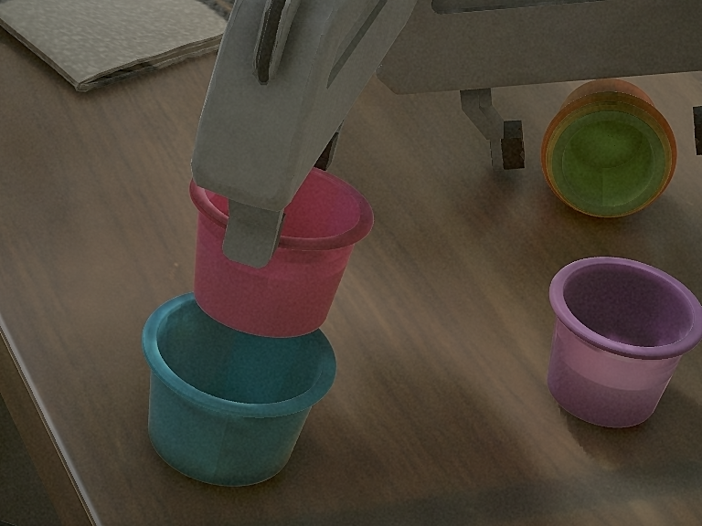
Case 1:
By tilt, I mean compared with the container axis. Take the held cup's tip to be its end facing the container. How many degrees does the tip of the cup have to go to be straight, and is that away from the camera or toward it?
8.2°, away from the camera
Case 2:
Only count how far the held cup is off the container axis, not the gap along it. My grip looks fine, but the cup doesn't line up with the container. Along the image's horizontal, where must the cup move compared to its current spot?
To the left of it.
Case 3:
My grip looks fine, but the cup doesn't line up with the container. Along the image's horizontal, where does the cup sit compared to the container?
To the right of it.
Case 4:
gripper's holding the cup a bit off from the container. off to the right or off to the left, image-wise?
to the right
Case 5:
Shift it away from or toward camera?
Toward
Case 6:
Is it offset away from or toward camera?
Away
